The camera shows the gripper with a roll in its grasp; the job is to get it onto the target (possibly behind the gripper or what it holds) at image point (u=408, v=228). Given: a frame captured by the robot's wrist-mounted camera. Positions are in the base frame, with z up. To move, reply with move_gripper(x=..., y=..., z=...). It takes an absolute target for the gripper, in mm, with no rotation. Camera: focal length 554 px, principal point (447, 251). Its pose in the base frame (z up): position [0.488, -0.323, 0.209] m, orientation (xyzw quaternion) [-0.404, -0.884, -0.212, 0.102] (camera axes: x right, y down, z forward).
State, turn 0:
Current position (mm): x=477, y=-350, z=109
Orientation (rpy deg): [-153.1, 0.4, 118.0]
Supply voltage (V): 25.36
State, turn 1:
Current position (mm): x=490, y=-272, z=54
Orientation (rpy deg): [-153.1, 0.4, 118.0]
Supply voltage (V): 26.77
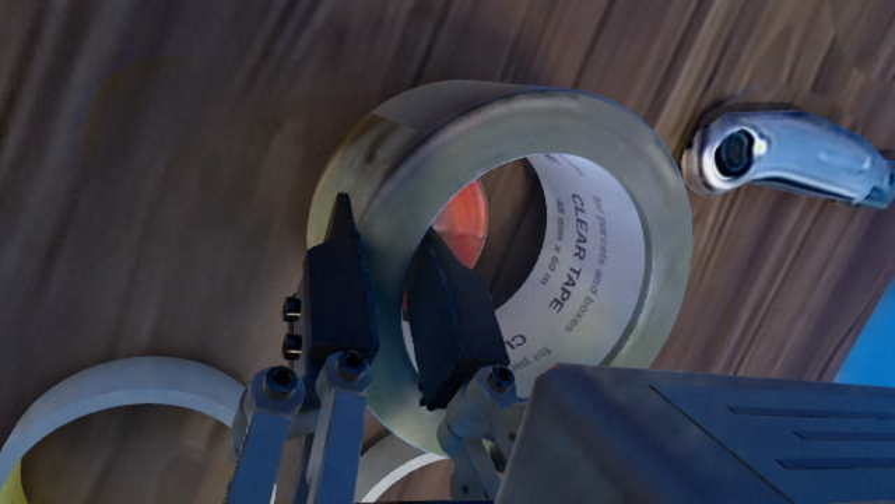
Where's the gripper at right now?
x=490, y=-272, z=54
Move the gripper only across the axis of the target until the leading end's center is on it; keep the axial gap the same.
move_gripper(x=501, y=-288, z=54)
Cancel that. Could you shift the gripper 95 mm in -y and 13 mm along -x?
move_gripper(x=477, y=-367, z=54)
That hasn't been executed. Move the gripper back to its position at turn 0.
move_gripper(x=477, y=-350, z=109)
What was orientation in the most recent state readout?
[-153.1, 0.4, 118.0]
